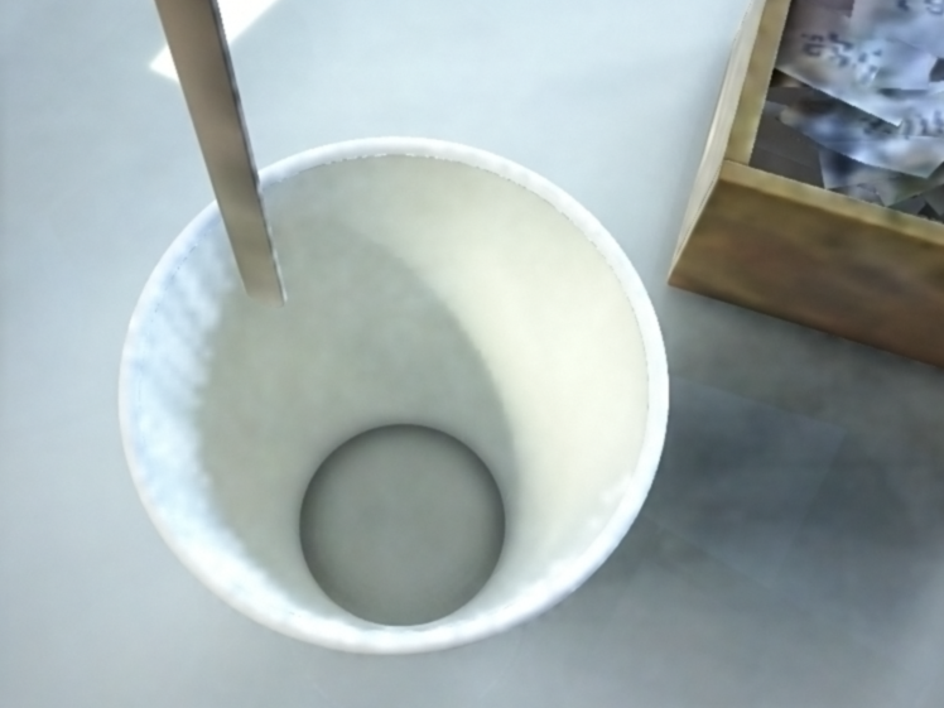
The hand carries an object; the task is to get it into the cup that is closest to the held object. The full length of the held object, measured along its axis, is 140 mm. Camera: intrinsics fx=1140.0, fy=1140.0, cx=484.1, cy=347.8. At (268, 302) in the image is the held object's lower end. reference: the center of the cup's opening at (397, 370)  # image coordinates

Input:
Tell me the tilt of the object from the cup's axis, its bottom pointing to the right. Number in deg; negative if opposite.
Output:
0
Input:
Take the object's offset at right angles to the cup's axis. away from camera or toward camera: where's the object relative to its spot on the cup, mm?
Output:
away from camera, 12.5 mm
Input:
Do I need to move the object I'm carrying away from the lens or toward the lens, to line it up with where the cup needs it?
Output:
I need to move it toward the lens.
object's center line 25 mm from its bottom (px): (247, 227)
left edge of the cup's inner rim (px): (134, 416)
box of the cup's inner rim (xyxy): [134, 147, 651, 634]
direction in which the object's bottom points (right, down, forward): [-0.07, 0.37, 0.93]
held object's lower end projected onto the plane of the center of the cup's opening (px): (272, 318)
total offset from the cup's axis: 22.0 mm
